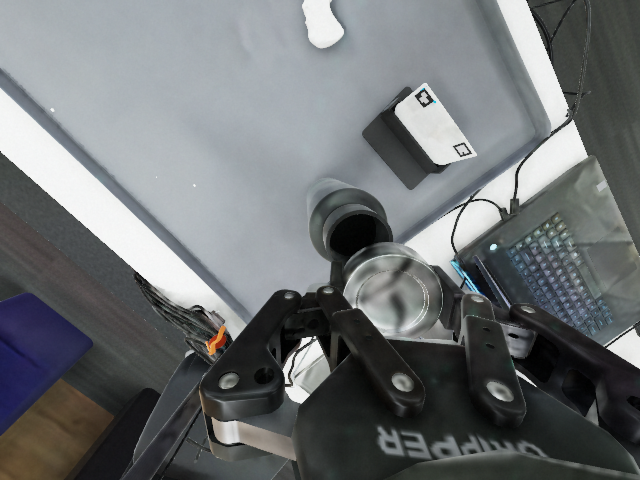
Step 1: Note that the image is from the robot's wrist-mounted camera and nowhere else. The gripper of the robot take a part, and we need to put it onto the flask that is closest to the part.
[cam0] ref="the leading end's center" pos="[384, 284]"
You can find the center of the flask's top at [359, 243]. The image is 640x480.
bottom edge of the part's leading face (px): [381, 322]
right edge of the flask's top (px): [393, 243]
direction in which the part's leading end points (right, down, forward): [0.08, -0.29, 0.96]
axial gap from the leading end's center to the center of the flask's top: 25.9 mm
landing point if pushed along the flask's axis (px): [373, 268]
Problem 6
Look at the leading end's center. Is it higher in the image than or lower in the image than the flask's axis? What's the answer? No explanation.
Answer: lower
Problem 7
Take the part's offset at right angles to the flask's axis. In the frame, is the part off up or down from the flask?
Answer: down
